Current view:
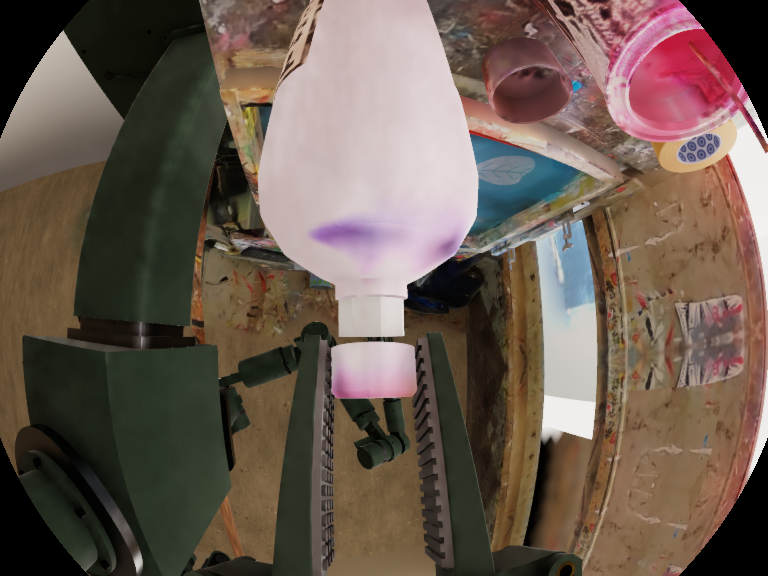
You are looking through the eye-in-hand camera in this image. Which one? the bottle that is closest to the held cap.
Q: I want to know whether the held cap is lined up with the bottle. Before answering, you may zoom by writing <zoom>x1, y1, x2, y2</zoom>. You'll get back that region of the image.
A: <zoom>300, 300, 430, 430</zoom>
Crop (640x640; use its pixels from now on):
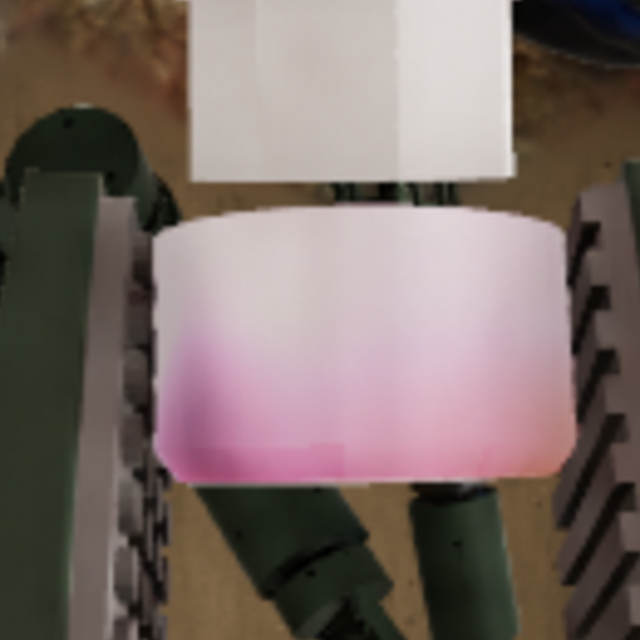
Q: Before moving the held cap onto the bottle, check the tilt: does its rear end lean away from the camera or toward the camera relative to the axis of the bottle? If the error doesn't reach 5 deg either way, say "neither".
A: Toward
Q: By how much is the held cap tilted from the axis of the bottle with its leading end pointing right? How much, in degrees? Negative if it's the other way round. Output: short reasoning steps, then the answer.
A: Leading end at (360, 245)
10 mm back along its center line: (364, 393)
If it were straight, that would be at (363, 392)
The difference has a component of 0.9 px right
At about 15.07 px/mm, that's 0.9 / 15.07 = 0.1 mm
Its rear end leans asin(0.1 / 10) = 1° that way, so its leading end points left
So: -1
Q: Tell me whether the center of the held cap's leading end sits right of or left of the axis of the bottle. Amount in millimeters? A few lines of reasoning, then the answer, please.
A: Leading end at (360, 245), bottle at (355, 179)
Gap along the axis ≈ 4.5 mm
Pushed straight on, it lands at (359, 179)
Its miss has a component of 3.6 px right
Scale that way ≈ 14.77 px/mm
Offset = 3.6 / 14.77 = 0.2 mm
So: 0.2 mm right
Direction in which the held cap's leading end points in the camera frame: [-0.03, -0.92, 0.39]
